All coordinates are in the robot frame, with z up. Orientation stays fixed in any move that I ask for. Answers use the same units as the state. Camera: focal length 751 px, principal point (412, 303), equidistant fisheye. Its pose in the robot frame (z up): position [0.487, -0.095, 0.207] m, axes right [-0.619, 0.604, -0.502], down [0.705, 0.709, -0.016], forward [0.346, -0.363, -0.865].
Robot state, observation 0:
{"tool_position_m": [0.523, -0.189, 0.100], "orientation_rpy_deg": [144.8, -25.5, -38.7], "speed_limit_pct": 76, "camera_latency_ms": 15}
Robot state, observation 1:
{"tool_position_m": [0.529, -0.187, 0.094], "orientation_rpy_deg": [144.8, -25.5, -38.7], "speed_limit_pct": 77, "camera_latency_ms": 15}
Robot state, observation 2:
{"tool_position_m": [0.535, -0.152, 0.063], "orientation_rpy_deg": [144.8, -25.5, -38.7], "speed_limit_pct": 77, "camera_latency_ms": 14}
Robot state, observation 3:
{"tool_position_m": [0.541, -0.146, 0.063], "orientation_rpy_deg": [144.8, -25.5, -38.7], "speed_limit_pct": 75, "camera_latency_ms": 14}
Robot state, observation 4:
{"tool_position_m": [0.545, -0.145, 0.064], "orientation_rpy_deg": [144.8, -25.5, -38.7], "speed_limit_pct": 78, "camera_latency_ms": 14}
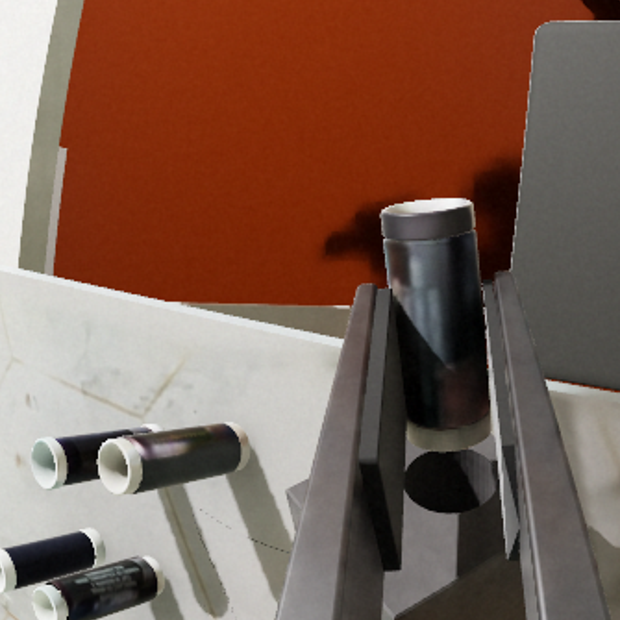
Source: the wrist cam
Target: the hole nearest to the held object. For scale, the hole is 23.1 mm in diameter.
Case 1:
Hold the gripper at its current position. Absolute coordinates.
[0.545, -0.145, 0.064]
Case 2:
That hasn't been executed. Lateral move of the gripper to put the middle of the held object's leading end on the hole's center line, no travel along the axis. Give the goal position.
[0.545, -0.147, 0.062]
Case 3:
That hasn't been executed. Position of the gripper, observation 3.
[0.541, -0.146, 0.063]
